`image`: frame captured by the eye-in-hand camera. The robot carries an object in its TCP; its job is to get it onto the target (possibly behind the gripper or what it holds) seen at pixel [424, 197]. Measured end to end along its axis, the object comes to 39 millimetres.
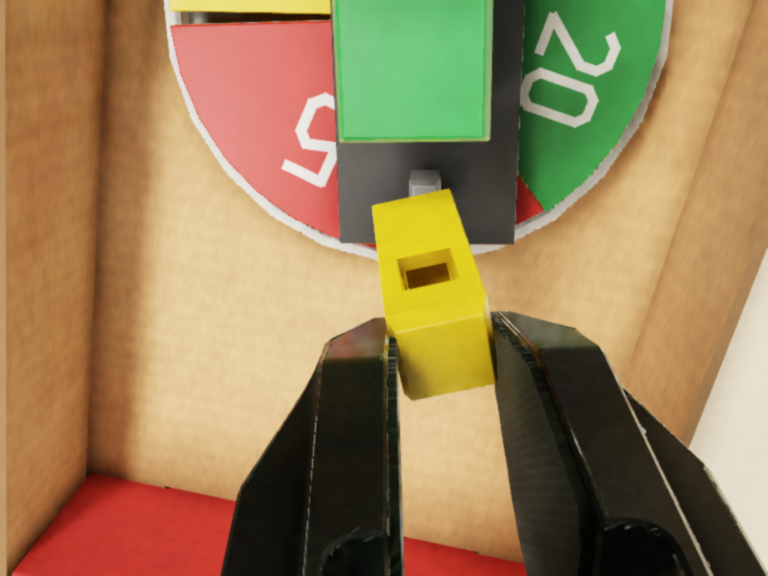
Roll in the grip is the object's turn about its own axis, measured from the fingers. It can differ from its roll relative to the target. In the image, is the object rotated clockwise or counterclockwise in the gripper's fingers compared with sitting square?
counterclockwise
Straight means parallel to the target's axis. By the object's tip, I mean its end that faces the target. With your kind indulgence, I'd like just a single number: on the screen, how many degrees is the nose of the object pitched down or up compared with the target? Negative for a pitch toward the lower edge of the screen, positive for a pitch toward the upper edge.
+10.1°
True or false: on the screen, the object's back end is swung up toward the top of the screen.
False
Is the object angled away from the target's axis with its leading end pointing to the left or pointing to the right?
Left
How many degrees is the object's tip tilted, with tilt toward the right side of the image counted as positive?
-8.6°
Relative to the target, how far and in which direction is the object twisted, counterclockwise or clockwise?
It's twisted 10.7° counterclockwise.
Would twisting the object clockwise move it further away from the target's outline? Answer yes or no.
No
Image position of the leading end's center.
(417, 231)
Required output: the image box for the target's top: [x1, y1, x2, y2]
[410, 183, 438, 211]
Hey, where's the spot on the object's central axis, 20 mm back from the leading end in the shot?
(430, 288)
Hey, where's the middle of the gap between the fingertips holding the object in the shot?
(441, 327)
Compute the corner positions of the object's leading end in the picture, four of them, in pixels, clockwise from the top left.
(371, 204), (449, 187), (462, 256), (387, 272)
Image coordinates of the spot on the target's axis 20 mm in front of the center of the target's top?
(419, 223)
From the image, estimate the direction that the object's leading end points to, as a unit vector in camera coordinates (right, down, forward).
[-0.06, -0.51, 0.86]
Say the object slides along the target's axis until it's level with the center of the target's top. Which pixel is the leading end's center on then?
(423, 199)
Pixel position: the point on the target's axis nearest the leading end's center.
(419, 228)
